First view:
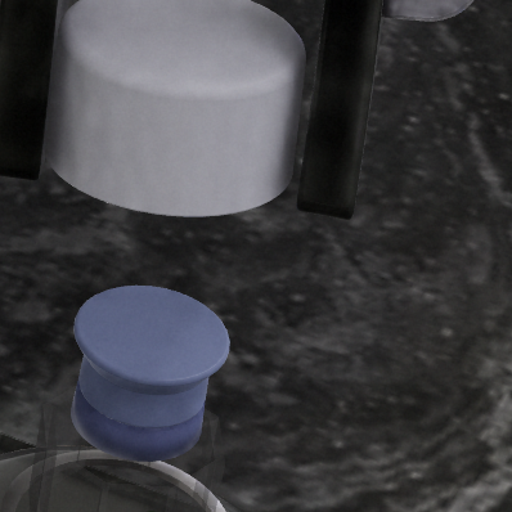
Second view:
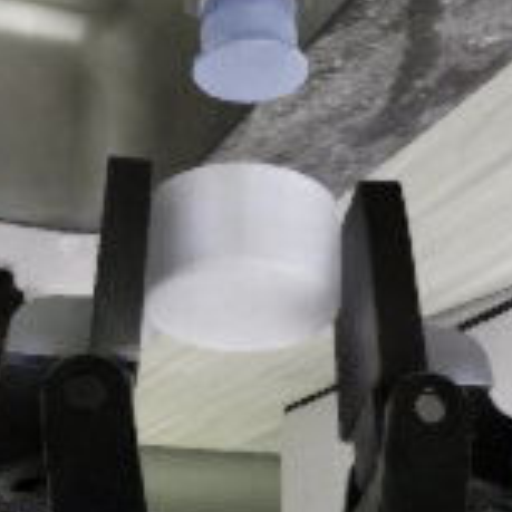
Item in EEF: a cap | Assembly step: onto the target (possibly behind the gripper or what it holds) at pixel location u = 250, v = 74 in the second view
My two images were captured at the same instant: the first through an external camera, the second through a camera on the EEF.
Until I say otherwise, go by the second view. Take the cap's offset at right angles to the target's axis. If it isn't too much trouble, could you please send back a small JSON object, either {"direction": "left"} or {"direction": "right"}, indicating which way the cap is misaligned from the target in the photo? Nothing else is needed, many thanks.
{"direction": "left"}
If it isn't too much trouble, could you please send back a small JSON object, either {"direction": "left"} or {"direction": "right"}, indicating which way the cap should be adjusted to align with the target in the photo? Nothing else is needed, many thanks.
{"direction": "right"}
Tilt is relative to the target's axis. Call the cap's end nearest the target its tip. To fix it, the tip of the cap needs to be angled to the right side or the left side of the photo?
It needs to be angled to the left side.
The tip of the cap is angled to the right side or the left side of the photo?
It is angled to the right side.
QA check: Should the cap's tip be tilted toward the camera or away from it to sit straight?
The tip should be tilted 8.1° toward the camera.
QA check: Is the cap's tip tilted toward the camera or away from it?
The tip is tilted 8.1° away from the camera.
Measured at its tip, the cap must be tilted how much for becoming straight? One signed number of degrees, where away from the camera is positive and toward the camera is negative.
-8.1°
